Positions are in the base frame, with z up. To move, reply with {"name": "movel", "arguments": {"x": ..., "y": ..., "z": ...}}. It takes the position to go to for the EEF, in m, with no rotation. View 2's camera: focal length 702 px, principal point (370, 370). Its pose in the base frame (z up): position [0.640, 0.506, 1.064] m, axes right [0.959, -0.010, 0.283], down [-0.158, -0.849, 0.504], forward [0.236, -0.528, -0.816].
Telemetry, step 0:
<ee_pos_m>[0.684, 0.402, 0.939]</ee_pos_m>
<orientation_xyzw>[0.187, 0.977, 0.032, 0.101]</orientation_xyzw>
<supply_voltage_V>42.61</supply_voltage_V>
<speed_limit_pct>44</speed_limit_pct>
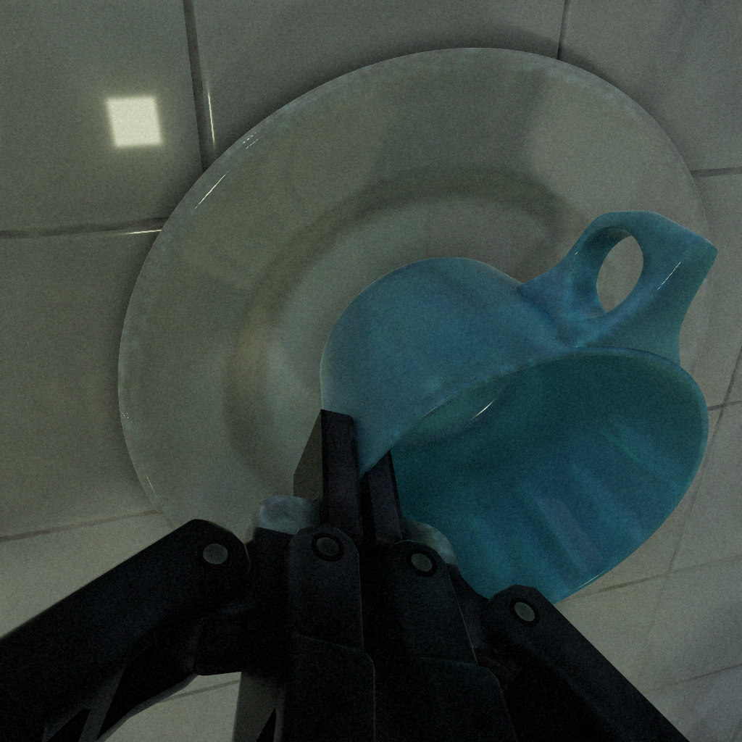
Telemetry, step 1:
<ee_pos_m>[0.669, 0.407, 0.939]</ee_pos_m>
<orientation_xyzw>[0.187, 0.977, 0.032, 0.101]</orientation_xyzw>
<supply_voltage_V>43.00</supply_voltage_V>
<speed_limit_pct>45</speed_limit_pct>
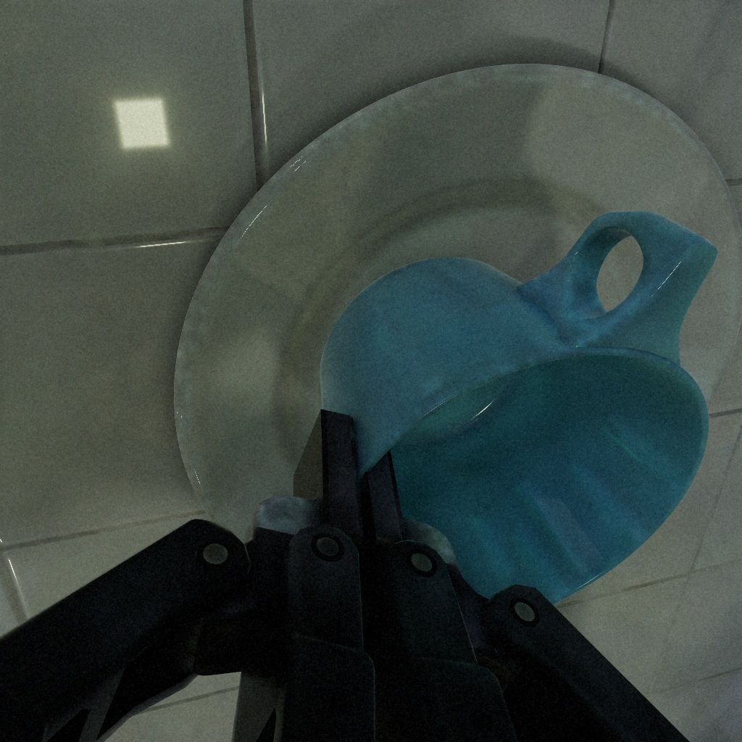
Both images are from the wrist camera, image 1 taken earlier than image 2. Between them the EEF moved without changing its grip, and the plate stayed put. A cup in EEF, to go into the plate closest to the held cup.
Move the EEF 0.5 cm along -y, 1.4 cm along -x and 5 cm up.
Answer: {"name": "movel", "arguments": {"x": 0.655, "y": 0.402, "z": 0.989}}
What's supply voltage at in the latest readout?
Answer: 43.00 V
